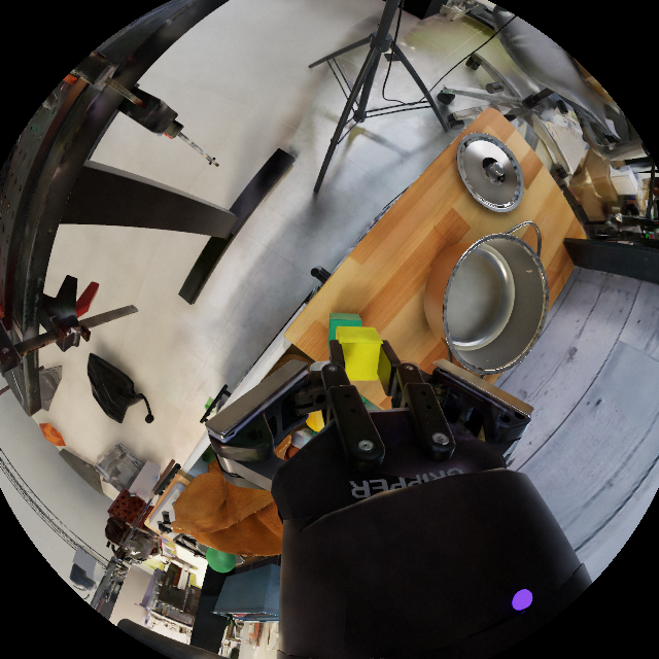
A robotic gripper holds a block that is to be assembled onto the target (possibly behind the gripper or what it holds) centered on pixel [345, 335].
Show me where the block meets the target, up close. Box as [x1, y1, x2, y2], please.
[290, 280, 400, 390]
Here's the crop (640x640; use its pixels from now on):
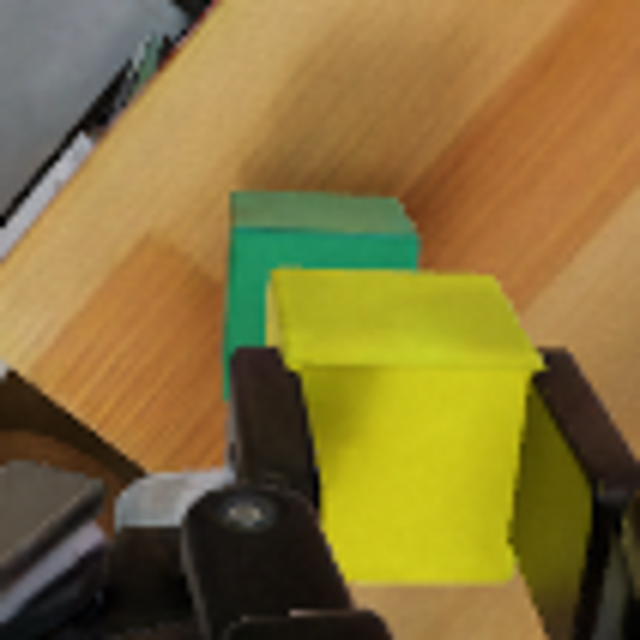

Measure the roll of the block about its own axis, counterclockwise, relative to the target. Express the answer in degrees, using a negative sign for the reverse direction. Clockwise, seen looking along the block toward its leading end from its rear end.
0

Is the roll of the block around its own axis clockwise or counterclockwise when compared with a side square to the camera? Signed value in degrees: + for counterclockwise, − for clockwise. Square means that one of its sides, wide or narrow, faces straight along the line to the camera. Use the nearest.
-20

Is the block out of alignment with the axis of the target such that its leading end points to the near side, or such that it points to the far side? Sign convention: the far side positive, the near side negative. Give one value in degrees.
-6

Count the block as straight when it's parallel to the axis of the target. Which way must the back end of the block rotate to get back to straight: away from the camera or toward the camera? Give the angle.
Toward the camera, 6°

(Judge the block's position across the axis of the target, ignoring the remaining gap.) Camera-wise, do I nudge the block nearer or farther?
farther

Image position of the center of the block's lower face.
(374, 372)

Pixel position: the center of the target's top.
(320, 322)

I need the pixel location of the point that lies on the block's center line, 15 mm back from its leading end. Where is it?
(389, 423)

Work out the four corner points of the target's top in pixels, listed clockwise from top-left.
(232, 227), (421, 237), (404, 413), (222, 405)

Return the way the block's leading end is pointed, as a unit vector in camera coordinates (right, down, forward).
[-0.04, -0.36, 0.93]

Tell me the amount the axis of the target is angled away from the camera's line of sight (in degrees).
18°

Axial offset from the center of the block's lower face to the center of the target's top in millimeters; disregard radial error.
Hard to tell at this size: roughly 32 to 56 mm. A closer look would settle it.

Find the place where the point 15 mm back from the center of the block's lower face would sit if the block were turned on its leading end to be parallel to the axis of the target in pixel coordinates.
(386, 412)

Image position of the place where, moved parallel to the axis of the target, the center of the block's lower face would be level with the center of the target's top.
(349, 295)
